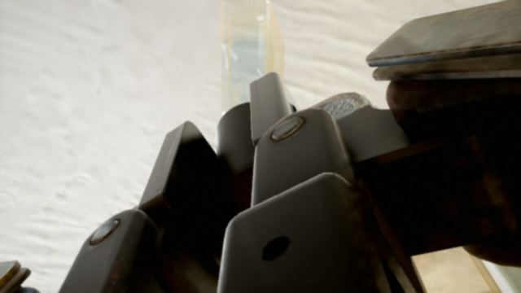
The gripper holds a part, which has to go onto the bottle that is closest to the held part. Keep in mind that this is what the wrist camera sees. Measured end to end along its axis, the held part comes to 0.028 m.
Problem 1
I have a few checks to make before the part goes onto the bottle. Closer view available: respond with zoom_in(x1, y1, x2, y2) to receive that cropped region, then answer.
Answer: zoom_in(190, 30, 330, 170)
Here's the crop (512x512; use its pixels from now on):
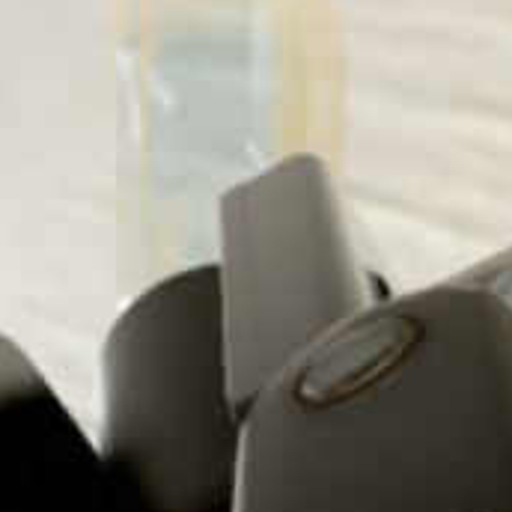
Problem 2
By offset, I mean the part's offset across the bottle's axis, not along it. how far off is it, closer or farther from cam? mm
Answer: closer, 3.4 mm
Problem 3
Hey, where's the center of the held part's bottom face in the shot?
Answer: (230, 383)
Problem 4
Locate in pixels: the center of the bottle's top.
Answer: (240, 294)
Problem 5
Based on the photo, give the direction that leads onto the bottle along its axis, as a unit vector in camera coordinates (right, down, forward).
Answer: [-0.08, -0.53, 0.84]
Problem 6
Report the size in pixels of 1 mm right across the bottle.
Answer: 12.3
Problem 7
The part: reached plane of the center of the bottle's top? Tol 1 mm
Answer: No
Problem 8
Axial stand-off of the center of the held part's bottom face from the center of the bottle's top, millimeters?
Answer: 19.5 mm
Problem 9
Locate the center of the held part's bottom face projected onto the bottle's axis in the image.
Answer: (259, 420)
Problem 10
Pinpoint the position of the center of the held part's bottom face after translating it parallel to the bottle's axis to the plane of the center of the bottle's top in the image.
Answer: (214, 260)
